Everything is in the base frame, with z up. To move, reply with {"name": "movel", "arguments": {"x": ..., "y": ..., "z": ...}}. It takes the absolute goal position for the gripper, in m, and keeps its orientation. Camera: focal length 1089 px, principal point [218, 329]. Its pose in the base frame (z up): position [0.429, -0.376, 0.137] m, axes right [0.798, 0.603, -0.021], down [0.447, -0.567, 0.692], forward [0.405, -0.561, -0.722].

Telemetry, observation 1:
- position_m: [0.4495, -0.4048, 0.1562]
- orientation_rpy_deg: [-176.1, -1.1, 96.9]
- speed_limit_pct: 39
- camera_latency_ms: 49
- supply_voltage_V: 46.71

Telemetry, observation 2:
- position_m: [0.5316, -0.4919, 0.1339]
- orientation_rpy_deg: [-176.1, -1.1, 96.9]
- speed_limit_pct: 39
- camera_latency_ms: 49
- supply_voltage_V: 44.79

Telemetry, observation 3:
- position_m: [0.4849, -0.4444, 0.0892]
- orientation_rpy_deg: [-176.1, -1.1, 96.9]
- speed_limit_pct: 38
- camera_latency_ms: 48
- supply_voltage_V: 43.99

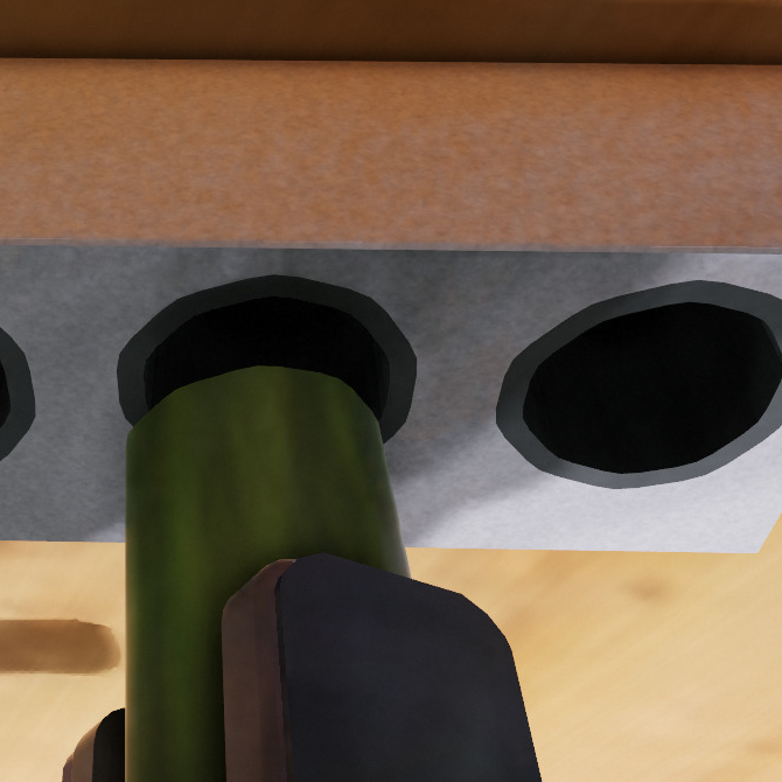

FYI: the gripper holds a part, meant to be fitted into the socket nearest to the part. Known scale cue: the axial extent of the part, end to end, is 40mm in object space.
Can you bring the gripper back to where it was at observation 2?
{"name": "movel", "arguments": {"x": 0.5316, "y": -0.4919, "z": 0.1339}}
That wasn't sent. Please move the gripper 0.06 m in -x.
{"name": "movel", "arguments": {"x": 0.4249, "y": -0.4444, "z": 0.0892}}
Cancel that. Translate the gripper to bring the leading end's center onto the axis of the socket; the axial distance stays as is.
{"name": "movel", "arguments": {"x": 0.4862, "y": -0.4434, "z": 0.0892}}
